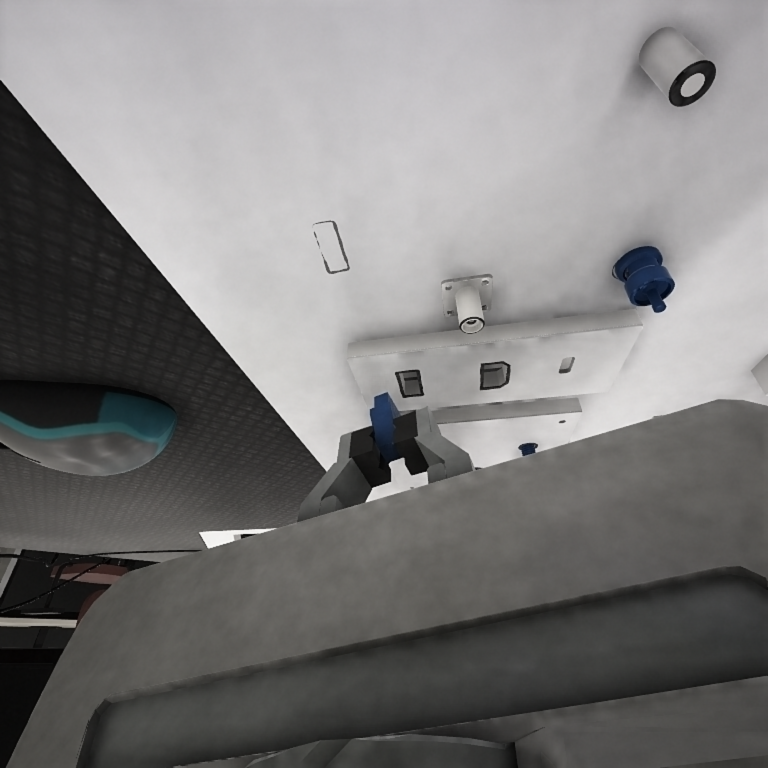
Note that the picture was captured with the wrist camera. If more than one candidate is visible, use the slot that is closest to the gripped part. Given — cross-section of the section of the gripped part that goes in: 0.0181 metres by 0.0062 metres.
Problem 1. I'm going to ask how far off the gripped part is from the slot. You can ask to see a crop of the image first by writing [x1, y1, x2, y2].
[280, 350, 430, 500]
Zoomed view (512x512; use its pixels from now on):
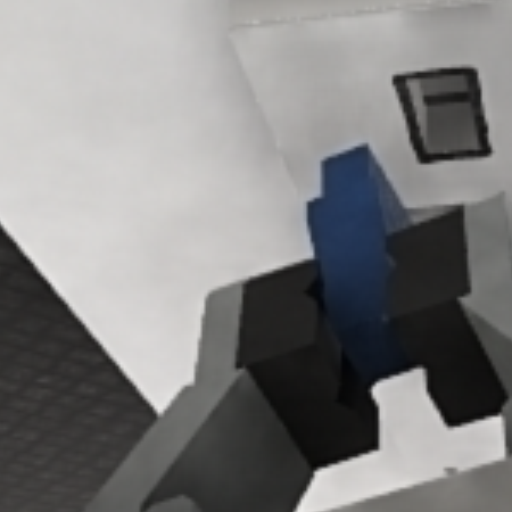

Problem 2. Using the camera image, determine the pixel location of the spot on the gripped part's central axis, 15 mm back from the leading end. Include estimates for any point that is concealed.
(379, 283)

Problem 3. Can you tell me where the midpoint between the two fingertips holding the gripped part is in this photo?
(380, 274)

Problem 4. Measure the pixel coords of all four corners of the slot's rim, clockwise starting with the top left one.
(406, 79), (465, 73), (481, 152), (426, 157)

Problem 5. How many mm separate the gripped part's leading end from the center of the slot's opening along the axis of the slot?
12.2 mm

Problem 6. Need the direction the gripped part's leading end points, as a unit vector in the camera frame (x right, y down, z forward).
[-0.03, -0.60, 0.80]

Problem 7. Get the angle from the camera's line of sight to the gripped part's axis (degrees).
40°

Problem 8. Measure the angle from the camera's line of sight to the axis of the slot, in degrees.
57°

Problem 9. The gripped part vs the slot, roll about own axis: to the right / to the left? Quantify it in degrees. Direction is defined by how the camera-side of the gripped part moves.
left, 14°

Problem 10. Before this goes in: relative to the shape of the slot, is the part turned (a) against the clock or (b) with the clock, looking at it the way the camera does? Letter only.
a

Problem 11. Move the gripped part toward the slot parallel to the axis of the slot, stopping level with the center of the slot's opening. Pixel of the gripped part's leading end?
(372, 120)

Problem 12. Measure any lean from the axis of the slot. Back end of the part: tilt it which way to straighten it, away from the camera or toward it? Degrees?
Away from the camera, 21°

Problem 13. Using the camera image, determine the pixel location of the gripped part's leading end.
(374, 201)

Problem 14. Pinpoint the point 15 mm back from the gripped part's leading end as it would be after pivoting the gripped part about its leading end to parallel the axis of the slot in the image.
(375, 310)

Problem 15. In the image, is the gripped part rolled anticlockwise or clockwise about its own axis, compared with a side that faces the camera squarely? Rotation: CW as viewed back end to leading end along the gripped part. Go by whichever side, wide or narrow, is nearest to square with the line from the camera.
anticlockwise
